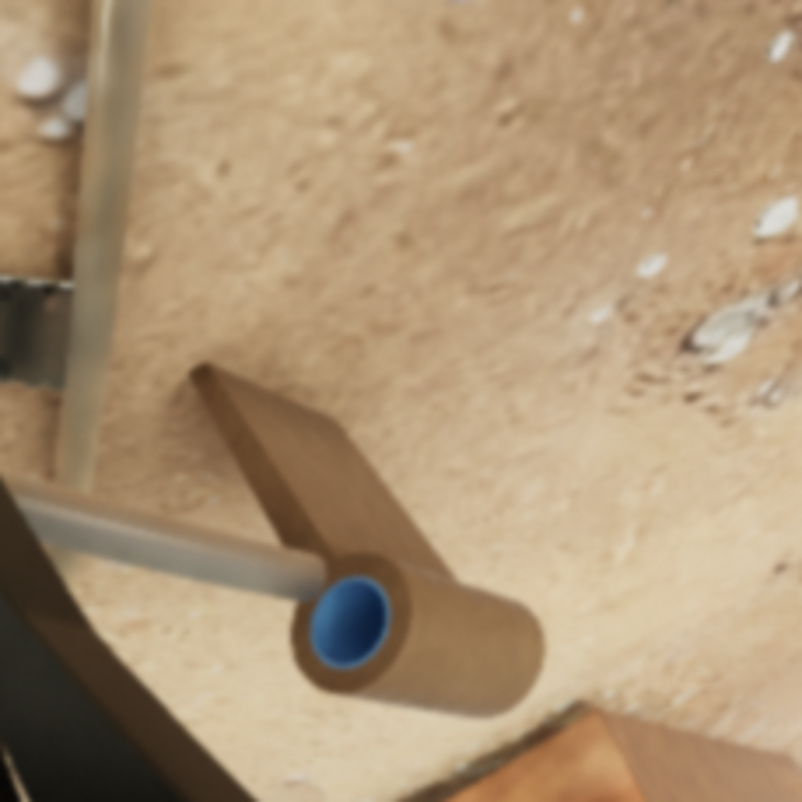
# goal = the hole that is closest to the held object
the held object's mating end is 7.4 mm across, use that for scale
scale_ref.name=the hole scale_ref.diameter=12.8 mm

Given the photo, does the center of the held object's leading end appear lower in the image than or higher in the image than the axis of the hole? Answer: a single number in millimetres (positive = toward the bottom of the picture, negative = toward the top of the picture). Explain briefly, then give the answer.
Leading end at [310, 579], hole at [349, 622]
Gap along the axis ≈ 6.3 mm
Pushed straight in, it lands at [334, 586]
Its miss has a component of 30.3 px toward the top of the picture
Scale that way ≈ 6.67 px/mm
Offset = 30.3 / 6.67 = 4.5 mm
=> -4.5

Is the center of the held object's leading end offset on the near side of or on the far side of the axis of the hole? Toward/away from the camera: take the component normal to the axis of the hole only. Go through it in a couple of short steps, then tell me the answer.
Leading end at [310, 579], hole at [349, 622]
Gap along the axis ≈ 6.3 mm
Pushed straight in, it lands at [334, 586]
Its miss has a component of 26.0 px to the far side
Scale that way ≈ 5.26 px/mm
Offset = 26.0 / 5.26 = 4.9 mm
=> far side

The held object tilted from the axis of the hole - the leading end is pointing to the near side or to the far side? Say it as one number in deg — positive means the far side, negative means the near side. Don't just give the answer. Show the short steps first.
Leading end at [310, 579]
50 mm back along its center line: [54, 515]
If it were straight, that would be at [66, 495]
The difference has a component of 3.6 px to the far side
At about 5.25 px/mm, that's 3.6 / 5.25 = 0.7 mm
Its rear end leans asin(0.7 / 50) = 1° that way, so its leading end points to the near side
=> -1

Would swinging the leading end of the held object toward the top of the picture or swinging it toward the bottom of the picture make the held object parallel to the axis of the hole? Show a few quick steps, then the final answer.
Leading end at [310, 579]
50 mm back along its center line: [54, 515]
If it were straight, that would be at [66, 495]
The difference has a component of 22.8 px toward the bottom of the picture
At about 8.17 px/mm, that's 22.8 / 8.17 = 2.8 mm
Its rear end leans asin(2.8 / 50) = 3° that way, so its leading end points toward the top of the picture
=> down
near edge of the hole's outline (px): [383, 632]
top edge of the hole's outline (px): [364, 581]
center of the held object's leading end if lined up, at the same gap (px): [325, 615]
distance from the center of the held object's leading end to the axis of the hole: 6.7 mm
